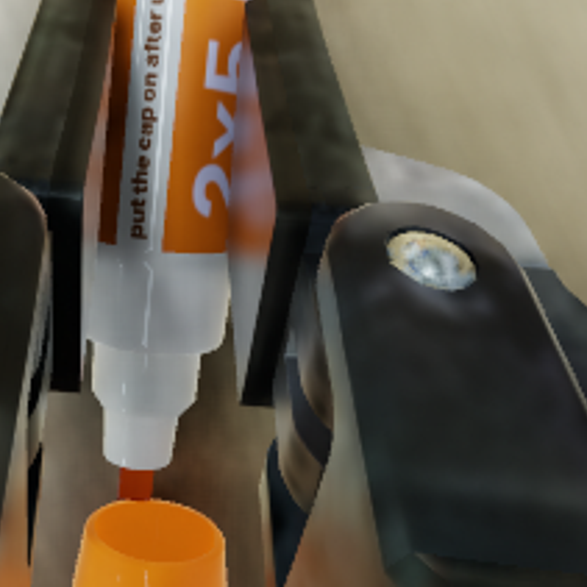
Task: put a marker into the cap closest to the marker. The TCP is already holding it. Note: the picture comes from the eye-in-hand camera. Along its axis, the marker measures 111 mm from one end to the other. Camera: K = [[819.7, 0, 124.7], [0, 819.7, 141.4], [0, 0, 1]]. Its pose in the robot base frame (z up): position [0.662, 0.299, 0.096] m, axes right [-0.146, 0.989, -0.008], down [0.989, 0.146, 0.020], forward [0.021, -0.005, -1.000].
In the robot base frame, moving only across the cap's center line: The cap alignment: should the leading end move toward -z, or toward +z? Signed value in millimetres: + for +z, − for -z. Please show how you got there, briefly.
Move to the right ≈ 2.7 mm, along [-0.06, 1.00, 0.06]
Move away from the viewer ≈ -1.9 mm, along [-0.01, 0.06, -1.00]
z: 2.7 × 0.06 + -1.9 × -1.0 = 2.1 mm
So: 2.1

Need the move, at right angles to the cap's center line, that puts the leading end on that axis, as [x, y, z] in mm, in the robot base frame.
[-0.1, 2.6, 2.0]

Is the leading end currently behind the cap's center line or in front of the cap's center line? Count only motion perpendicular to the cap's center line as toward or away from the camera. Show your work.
Leading end at (132, 506), cap at (154, 530)
Gap along the axis ≈ 1.3 mm
Pushed straight in, it lands at (130, 518)
Its miss has a component of 8.5 px away from the viewer
Scale that way ≈ 4.49 px/mm
Offset = 8.5 / 4.49 = 1.9 mm
So: Behind

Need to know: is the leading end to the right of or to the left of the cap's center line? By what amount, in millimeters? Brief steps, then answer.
Leading end at (132, 506), cap at (154, 530)
Gap along the axis ≈ 1.3 mm
Pushed straight in, it lands at (130, 518)
Its miss has a component of 24.9 px to the left
Scale that way ≈ 9.27 px/mm
Offset = 24.9 / 9.27 = 2.7 mm
So: Left, 2.7 mm

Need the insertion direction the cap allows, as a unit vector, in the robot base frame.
[1.00, 0.06, 0.00]

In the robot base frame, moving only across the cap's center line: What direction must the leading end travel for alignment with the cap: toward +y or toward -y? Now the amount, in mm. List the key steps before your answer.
Move to the right ≈ 2.7 mm, along [-0.06, 1.00, 0.06]
Move away from the viewer ≈ -1.9 mm, along [-0.01, 0.06, -1.00]
y: 2.7 × 1.0 + -1.9 × 0.06 = 2.6 mm
So: +y, 2.6 mm
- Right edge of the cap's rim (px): (215, 537)
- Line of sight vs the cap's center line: 64°
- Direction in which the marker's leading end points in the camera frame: [-0.09, 1.00, 0.02]
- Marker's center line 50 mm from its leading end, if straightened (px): (173, 50)
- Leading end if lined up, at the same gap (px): (156, 518)
